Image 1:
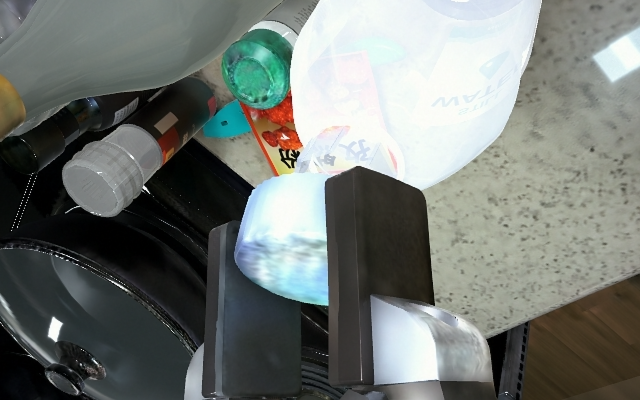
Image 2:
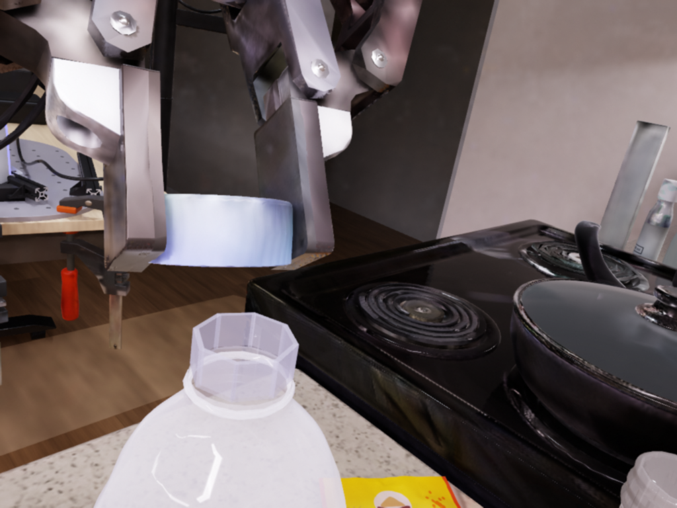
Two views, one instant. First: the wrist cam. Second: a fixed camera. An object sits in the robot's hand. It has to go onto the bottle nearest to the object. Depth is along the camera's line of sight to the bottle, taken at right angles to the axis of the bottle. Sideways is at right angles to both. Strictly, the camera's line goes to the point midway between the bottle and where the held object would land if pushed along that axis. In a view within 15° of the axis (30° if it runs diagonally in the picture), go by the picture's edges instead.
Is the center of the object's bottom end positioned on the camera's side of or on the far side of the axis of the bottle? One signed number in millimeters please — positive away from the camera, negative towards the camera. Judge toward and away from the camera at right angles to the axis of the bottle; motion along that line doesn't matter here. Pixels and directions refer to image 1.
-14.5
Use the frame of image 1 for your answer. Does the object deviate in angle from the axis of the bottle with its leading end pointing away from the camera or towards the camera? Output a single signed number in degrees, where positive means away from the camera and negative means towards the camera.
-12
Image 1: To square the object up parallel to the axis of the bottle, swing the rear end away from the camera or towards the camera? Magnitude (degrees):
towards, 12°
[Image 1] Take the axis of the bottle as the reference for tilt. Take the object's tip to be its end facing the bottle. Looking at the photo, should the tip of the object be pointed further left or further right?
It should be pointed further right.
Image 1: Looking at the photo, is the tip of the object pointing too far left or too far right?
It's pointing too far left.
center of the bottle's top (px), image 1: [337, 192]
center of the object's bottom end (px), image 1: [322, 216]
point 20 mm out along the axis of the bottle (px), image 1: [309, 241]
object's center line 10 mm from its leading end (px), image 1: [314, 257]
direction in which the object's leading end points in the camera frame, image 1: [0.17, -0.82, 0.54]
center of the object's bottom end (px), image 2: [216, 262]
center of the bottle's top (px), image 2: [246, 336]
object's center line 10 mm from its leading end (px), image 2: [218, 217]
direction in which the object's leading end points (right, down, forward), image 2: [-0.04, 1.00, 0.04]
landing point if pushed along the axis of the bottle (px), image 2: [207, 357]
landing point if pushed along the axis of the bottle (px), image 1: [357, 154]
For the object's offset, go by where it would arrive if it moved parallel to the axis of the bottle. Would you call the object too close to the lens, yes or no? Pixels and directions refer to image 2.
Yes
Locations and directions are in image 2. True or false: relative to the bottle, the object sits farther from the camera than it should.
False
